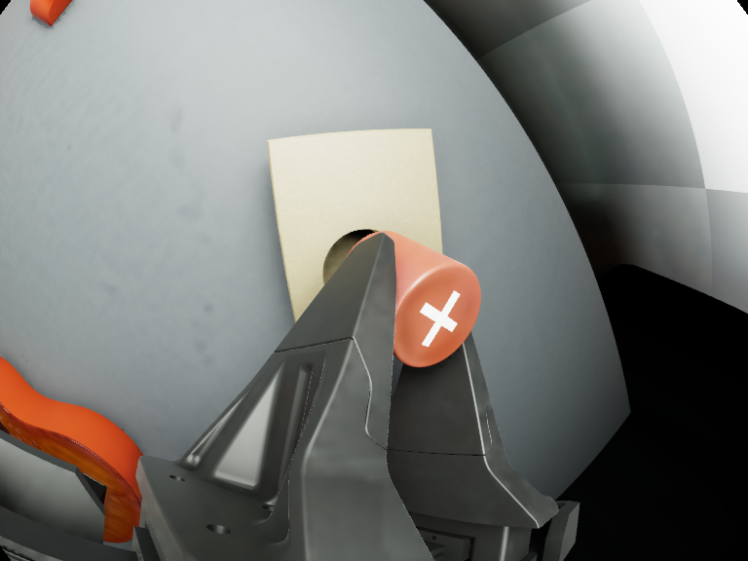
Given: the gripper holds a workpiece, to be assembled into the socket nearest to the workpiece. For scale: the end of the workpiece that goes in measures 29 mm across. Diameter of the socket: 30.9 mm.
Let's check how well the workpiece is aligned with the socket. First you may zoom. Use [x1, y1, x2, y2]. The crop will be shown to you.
[310, 190, 500, 380]
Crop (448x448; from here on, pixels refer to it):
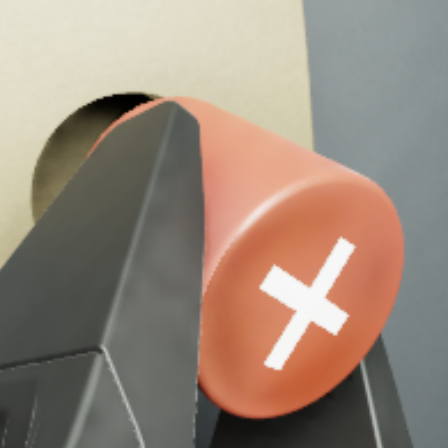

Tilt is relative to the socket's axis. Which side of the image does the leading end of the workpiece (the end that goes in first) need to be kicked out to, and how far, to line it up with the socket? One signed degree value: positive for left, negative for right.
-12°

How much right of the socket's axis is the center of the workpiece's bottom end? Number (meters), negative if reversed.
0.0016

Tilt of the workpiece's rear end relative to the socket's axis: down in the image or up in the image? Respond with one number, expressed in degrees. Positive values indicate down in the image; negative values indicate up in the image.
9

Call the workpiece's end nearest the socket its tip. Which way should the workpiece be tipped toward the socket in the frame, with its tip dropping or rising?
dropping

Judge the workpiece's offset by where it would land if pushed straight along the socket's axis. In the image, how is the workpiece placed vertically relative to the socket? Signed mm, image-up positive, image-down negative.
+1.8 mm

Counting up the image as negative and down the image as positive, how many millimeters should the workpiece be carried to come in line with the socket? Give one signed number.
+1.8 mm
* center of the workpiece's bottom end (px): (164, 198)
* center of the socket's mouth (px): (132, 195)
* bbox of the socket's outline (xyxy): [30, 92, 228, 292]
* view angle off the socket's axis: 19°
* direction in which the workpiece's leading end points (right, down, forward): [-0.48, -0.36, 0.80]
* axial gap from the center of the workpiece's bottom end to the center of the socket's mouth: 0.0106 m
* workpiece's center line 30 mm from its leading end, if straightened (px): (256, 261)
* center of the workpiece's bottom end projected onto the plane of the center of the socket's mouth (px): (143, 183)
